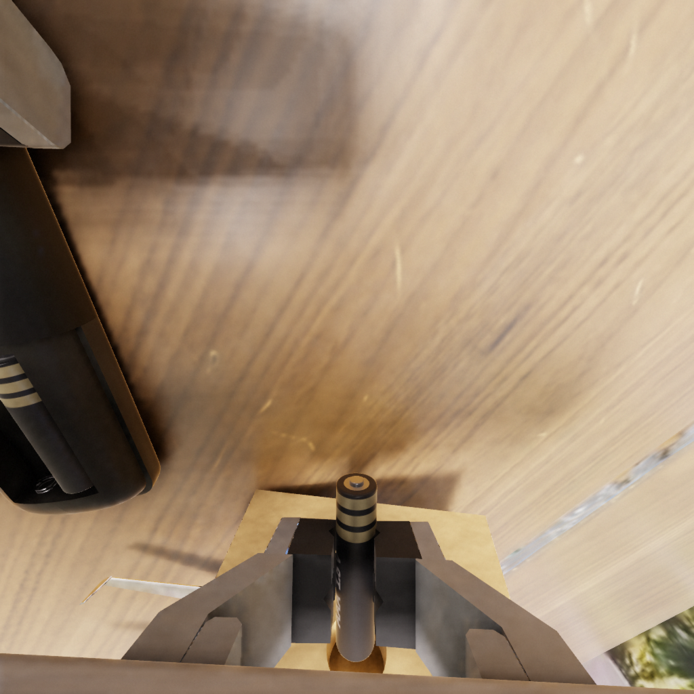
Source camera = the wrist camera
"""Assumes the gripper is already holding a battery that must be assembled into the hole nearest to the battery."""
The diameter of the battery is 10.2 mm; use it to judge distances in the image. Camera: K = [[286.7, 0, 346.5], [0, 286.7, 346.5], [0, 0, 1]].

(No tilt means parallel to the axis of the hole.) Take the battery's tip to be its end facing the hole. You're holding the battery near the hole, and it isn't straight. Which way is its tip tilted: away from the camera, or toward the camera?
toward
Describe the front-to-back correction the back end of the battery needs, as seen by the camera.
Leaning toward the camera
